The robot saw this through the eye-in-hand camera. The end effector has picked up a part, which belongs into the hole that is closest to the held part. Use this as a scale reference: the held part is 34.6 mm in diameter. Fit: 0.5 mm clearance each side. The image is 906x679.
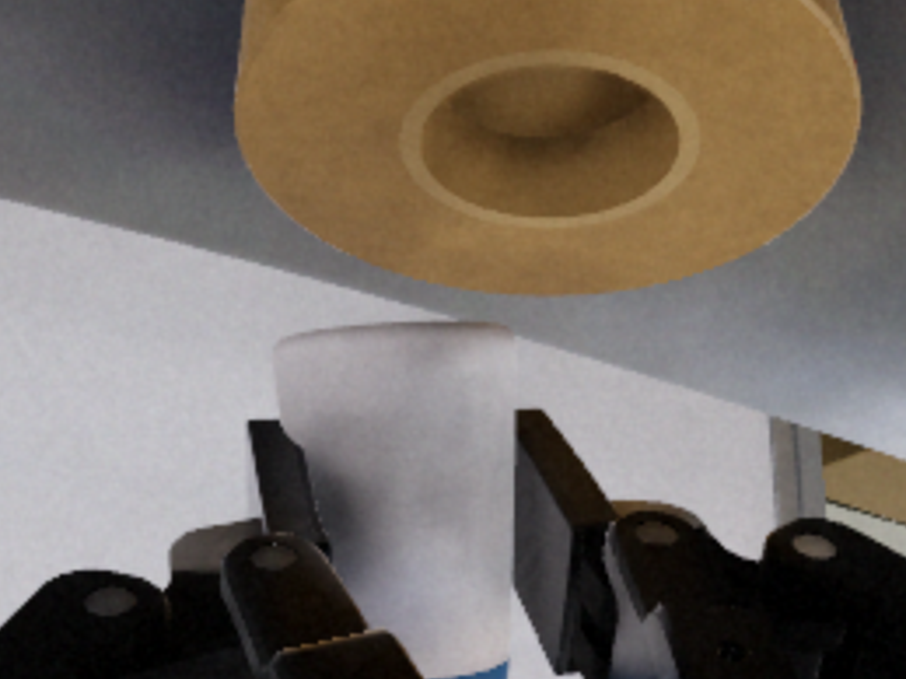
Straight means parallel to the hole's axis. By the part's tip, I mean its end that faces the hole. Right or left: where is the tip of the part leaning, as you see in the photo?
left
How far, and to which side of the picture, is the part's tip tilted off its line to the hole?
5° to the left
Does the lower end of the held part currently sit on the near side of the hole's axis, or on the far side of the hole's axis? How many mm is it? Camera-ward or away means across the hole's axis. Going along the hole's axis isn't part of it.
far side, 17 mm
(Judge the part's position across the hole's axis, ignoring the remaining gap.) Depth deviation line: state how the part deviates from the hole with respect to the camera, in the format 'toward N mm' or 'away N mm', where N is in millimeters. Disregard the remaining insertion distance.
away 17 mm
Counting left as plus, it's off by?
22 mm
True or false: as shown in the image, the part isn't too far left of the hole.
False
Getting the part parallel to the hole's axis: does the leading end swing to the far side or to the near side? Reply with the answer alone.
far side
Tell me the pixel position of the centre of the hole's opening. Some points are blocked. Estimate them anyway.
[550, 148]
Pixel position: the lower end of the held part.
[392, 332]
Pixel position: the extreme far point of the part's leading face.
[396, 340]
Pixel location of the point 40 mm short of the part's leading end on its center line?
[406, 617]
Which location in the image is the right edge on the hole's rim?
[678, 151]
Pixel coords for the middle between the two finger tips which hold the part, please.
[389, 474]
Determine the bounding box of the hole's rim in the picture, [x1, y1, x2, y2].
[420, 64, 679, 218]
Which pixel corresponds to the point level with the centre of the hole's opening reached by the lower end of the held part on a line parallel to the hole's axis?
[396, 212]
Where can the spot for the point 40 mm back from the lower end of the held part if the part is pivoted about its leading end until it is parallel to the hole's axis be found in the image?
[375, 613]
